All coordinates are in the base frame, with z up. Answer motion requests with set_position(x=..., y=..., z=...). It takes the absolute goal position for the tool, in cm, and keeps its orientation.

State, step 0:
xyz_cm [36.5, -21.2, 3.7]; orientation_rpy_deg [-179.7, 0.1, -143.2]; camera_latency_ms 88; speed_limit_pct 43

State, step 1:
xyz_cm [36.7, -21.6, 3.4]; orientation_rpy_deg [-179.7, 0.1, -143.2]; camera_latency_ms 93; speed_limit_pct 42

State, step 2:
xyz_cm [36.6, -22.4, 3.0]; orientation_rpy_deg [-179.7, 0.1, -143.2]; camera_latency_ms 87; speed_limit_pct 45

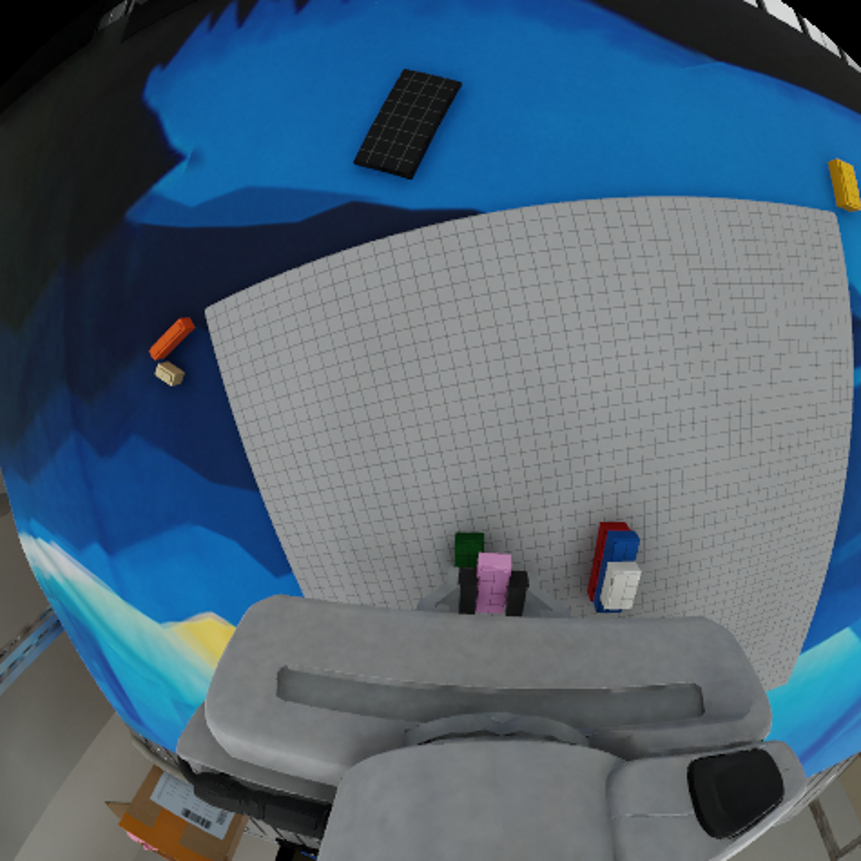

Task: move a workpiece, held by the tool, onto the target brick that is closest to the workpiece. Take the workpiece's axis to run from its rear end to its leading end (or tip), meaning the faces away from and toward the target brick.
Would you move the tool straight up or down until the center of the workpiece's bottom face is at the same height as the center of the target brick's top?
set_position(x=36.6, y=-22.4, z=1.7)

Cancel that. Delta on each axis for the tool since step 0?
[0.1, -1.2, -0.7]

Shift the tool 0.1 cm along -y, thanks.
set_position(x=36.6, y=-22.5, z=3.0)
